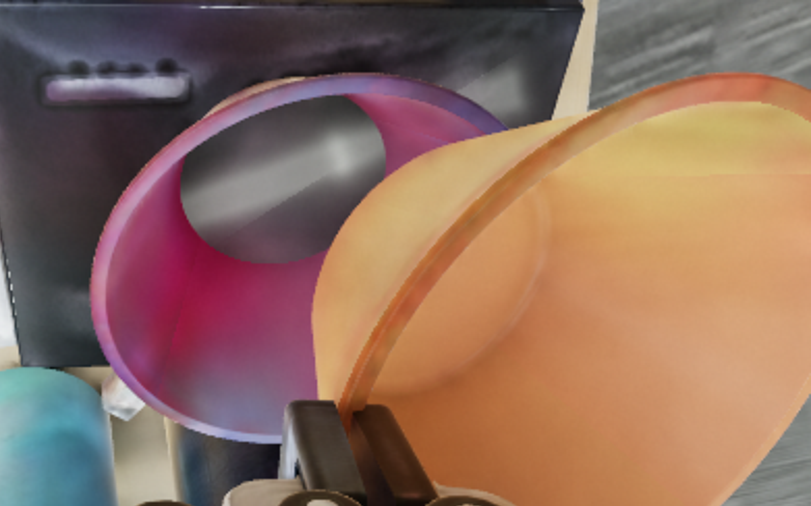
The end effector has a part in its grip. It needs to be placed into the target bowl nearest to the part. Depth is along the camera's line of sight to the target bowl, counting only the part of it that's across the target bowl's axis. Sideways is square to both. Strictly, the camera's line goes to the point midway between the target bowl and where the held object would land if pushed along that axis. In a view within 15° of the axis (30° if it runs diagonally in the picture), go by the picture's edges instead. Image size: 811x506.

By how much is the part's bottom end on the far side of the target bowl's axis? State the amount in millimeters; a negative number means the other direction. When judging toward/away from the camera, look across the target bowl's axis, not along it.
-14.0

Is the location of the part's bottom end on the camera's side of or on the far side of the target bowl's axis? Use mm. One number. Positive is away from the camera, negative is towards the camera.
-14.0

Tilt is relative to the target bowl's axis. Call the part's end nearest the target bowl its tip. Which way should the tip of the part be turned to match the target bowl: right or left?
Right

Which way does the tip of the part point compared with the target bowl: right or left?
Left

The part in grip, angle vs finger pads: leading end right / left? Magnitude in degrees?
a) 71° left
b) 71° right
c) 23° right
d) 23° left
d

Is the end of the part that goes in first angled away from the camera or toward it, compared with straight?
away

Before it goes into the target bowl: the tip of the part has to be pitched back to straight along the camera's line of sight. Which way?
Toward the lens

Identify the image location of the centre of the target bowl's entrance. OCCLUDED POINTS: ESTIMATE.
[317, 290]

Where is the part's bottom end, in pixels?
[430, 274]

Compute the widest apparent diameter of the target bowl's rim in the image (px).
433

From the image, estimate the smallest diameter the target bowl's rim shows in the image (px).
324

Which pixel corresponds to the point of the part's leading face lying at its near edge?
[393, 167]

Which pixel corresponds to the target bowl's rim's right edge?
[529, 206]

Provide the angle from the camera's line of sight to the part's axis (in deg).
46

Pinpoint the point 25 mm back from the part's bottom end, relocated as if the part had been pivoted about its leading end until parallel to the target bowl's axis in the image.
[463, 347]

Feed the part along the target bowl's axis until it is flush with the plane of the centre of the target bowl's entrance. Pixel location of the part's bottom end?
[401, 211]
